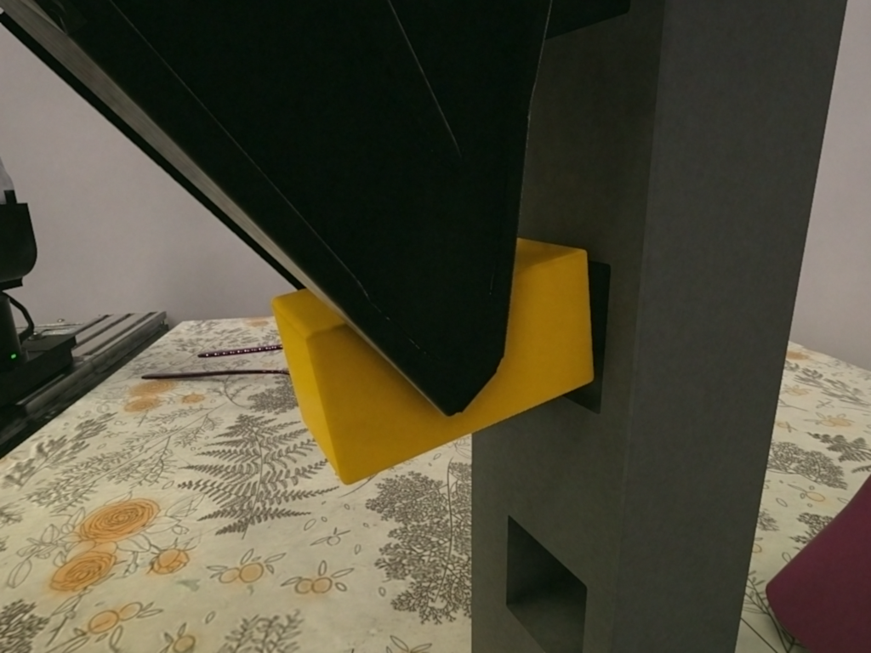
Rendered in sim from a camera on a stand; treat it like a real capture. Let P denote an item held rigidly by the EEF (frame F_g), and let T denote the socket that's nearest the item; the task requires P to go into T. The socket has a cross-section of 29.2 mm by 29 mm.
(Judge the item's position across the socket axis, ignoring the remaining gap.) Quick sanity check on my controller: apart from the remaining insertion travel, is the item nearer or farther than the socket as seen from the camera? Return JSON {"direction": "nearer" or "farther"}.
{"direction": "nearer"}
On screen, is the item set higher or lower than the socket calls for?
higher
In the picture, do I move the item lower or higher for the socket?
Move it lower in the picture.
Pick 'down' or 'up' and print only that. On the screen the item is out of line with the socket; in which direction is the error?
up
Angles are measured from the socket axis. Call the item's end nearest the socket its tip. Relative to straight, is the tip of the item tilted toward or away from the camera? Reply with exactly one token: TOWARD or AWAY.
TOWARD
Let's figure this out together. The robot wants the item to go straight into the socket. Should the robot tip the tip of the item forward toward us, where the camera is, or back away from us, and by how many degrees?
Back away from us, 4 degrees.
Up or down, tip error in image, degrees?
Up 8°
